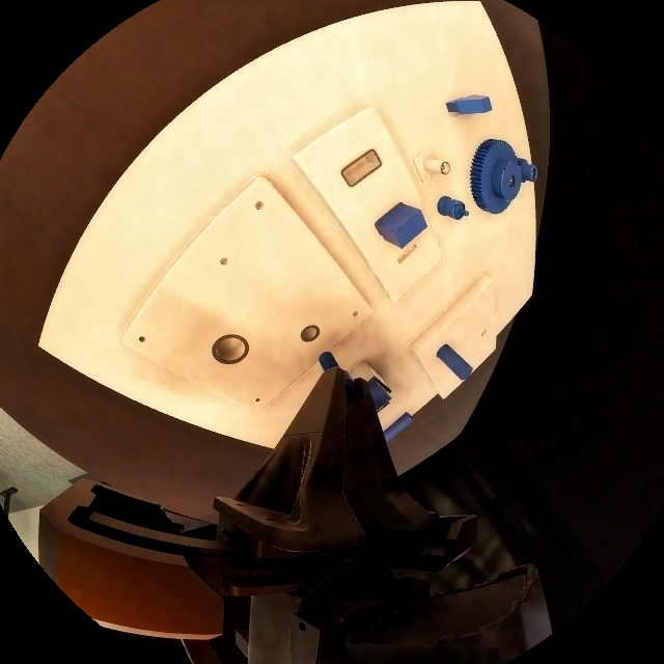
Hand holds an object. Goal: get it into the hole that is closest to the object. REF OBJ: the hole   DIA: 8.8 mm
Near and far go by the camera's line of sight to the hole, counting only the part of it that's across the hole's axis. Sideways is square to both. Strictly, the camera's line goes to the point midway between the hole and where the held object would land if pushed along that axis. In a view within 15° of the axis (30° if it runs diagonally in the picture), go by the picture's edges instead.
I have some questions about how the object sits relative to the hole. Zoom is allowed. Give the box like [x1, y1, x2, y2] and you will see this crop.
[260, 290, 370, 400]
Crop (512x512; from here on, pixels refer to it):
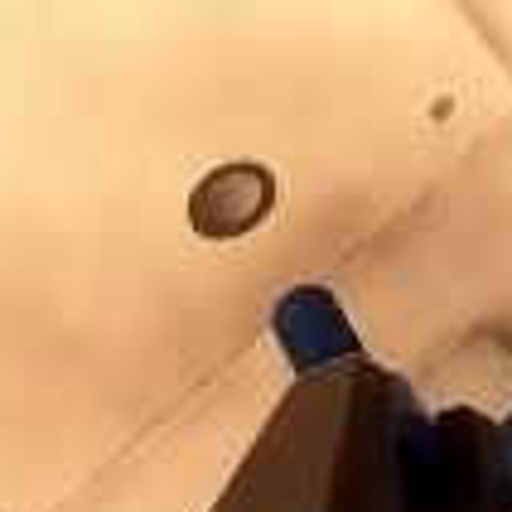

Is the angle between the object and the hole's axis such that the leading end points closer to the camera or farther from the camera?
Farther

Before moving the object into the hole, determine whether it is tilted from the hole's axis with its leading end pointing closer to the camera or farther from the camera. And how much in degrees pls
10° farther

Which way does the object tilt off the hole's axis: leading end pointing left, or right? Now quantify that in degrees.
2° right

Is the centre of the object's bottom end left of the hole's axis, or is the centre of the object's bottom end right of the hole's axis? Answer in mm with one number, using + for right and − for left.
0.3

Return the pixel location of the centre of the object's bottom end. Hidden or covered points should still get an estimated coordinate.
[303, 312]

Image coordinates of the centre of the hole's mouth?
[232, 201]

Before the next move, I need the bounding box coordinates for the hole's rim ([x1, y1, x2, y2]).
[200, 173, 263, 228]

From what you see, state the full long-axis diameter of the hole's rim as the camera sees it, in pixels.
67

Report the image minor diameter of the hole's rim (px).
49

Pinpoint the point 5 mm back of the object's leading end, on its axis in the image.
[316, 336]

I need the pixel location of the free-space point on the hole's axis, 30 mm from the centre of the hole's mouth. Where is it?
[325, 352]

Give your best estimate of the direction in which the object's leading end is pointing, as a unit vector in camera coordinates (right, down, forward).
[-0.32, -0.48, 0.82]

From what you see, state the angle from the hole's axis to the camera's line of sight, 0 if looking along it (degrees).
42

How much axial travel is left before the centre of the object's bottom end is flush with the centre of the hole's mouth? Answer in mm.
23.2 mm

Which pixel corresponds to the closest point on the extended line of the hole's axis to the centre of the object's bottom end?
[301, 314]

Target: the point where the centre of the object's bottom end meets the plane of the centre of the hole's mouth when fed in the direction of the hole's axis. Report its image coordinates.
[233, 199]
